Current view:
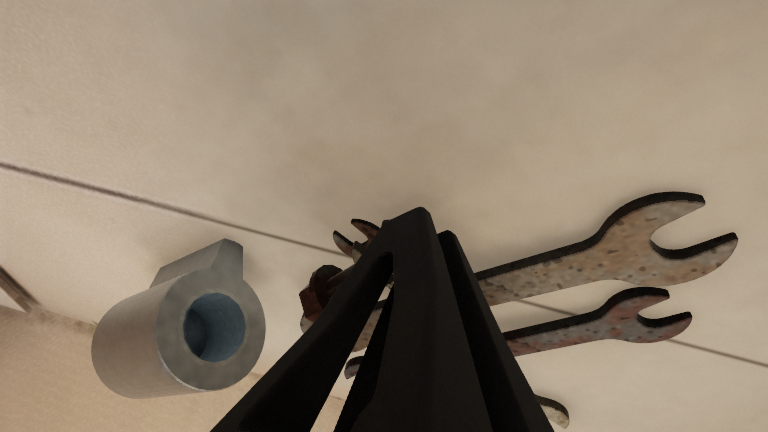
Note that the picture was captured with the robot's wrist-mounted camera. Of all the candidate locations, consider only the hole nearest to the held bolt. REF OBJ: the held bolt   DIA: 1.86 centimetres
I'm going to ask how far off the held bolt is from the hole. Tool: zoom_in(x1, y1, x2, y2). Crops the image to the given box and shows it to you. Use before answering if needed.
zoom_in(130, 172, 390, 432)
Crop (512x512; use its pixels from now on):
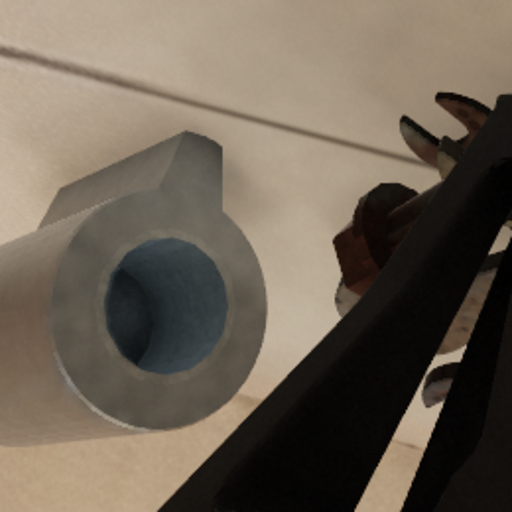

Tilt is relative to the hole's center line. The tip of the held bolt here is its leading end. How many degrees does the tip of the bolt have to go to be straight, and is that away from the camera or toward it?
5°, away from the camera

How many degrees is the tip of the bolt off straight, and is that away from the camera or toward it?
5°, toward the camera

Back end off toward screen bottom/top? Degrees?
Toward screen top, 12°

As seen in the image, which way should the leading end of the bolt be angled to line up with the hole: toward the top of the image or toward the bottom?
top

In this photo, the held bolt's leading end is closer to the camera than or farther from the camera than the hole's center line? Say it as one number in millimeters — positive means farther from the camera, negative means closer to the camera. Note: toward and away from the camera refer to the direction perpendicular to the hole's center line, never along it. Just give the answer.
11.9

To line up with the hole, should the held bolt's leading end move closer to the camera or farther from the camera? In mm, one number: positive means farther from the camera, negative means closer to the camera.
-11.9

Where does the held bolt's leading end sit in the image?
(369, 262)

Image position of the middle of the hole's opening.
(169, 304)

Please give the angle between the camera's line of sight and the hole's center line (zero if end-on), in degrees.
31°

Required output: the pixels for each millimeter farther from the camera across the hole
5.5

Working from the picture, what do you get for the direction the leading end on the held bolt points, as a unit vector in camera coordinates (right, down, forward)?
[-0.73, 0.48, 0.48]

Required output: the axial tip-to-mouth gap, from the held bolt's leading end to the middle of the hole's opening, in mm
37.1 mm

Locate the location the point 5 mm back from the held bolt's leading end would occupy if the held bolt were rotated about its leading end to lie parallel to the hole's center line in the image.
(392, 257)
